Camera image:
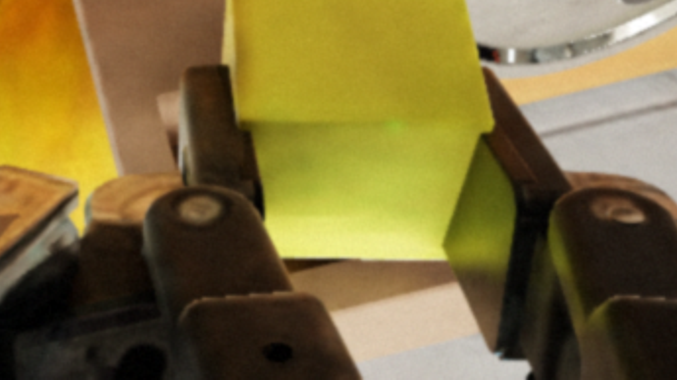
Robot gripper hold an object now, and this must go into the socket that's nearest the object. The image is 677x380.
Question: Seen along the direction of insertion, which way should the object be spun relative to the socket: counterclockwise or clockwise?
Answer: It should be spun counterclockwise.

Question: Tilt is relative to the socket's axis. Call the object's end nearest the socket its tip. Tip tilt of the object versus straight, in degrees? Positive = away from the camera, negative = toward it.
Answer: -8.8°

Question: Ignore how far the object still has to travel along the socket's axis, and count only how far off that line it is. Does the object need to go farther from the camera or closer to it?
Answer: Farther from the camera, by 5 mm.

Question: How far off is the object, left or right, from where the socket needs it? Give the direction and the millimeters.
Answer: 5 mm right

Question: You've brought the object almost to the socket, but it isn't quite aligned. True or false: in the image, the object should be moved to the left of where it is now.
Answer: True

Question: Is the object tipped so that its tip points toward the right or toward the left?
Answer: Its tip points toward the left.

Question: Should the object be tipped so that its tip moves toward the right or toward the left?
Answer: Its tip should move toward the right.
